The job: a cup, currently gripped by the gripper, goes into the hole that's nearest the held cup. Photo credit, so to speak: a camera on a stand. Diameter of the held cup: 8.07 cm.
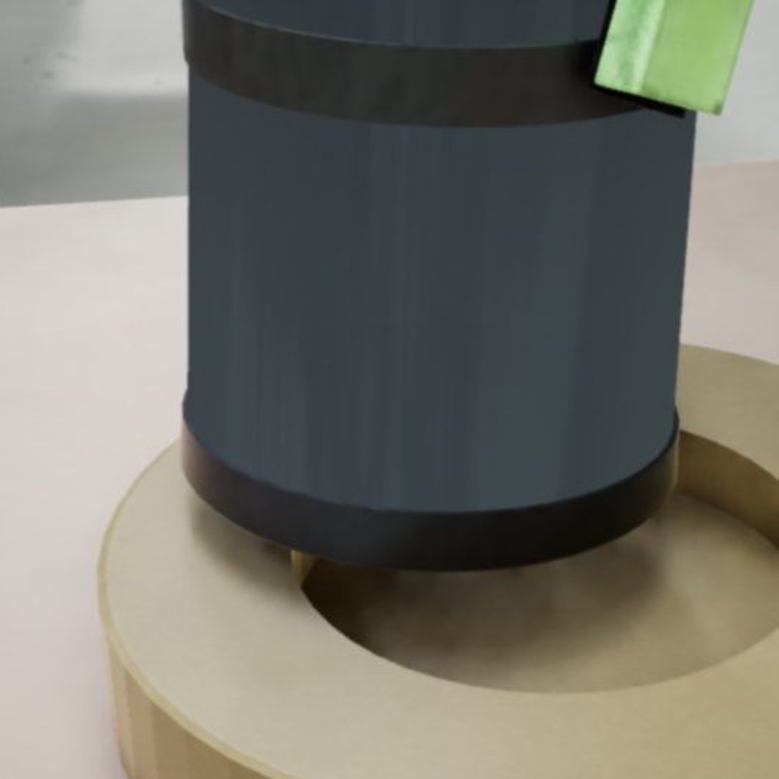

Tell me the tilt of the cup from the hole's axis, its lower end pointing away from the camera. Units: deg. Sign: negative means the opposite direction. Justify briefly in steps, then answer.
If it were straight, the cup would be seen about 59° from end-on
It's seen about 65° from end-on
Its tail end leans 65 - 59 = 6° further from the camera, so its lower end points nearer to the camera
Answer: -6
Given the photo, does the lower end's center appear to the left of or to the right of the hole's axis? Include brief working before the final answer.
Lower end at (427, 462), hole at (551, 538)
Gap along the axis ≈ 7.7 mm
Pushed straight in, it lands at (428, 502)
Its miss has a component of 122.2 px to the left
Scale that way ≈ 6.16 px/mm
Offset = 122.2 / 6.16 = 19.8 mm
Answer: Left
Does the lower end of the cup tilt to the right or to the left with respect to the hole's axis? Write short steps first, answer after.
Lower end at (427, 462)
50 mm back along its center line: (438, 167)
If it were straight, that would be at (419, 179)
The difference has a component of 18.4 px to the right
At about 6.52 px/mm, that's 18.4 / 6.52 = 2.8 mm
Its tail end leans asin(2.8 / 50) = 3° that way, so its lower end points to the left
Answer: Left
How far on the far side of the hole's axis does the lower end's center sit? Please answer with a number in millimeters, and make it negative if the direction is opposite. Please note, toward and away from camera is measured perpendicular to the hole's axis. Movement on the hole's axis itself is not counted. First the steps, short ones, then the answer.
Lower end at (427, 462), hole at (551, 538)
Gap along the axis ≈ 7.7 mm
Pushed straight in, it lands at (428, 502)
Its miss has a component of 37.8 px further from the camera
Scale that way ≈ 3.26 px/mm
Offset = 37.8 / 3.26 = 11.6 mm
Answer: 11.6
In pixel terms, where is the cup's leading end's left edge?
(181, 452)
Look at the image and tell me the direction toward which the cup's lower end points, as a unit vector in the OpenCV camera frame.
[-0.01, 0.91, 0.42]
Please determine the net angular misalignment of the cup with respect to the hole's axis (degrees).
7
